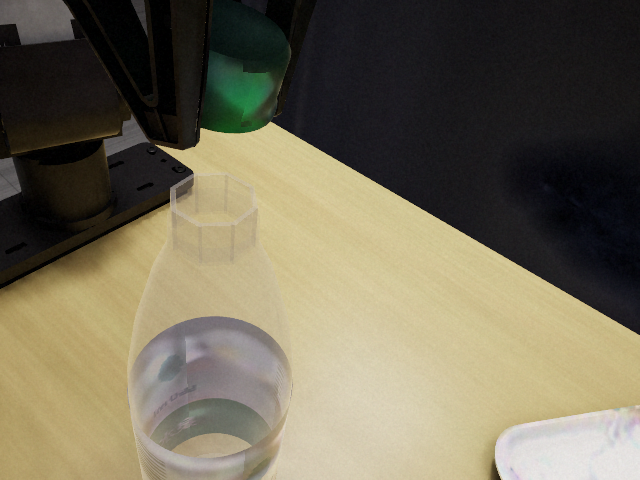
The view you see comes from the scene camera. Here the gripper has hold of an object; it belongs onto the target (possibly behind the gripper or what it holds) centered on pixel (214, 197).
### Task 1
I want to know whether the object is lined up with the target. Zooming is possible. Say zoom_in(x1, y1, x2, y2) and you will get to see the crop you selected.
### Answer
zoom_in(50, 0, 370, 320)
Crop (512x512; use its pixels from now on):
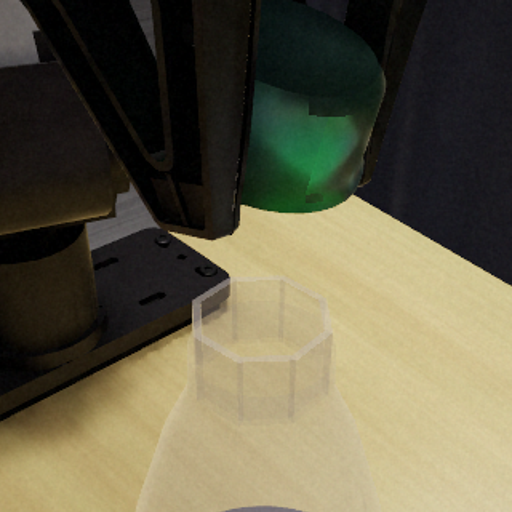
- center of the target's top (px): (262, 316)
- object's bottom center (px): (264, 148)
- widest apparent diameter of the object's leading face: 205 px
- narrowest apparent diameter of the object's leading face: 112 px
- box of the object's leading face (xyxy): [161, 90, 359, 213]
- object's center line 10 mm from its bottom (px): (278, 94)
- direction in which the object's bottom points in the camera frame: [-0.33, 0.64, 0.69]
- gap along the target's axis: 26.5 mm
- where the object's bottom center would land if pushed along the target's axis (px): (263, 281)
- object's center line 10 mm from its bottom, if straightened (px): (265, 89)
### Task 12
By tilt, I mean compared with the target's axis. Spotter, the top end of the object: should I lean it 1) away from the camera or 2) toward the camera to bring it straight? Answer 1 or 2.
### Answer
1
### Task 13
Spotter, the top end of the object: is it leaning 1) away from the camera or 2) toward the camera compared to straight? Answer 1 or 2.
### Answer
2
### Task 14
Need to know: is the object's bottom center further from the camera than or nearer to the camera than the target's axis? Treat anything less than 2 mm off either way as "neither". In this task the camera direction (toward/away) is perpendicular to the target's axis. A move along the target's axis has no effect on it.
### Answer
further
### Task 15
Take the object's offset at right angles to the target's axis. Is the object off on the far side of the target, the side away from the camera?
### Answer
Yes
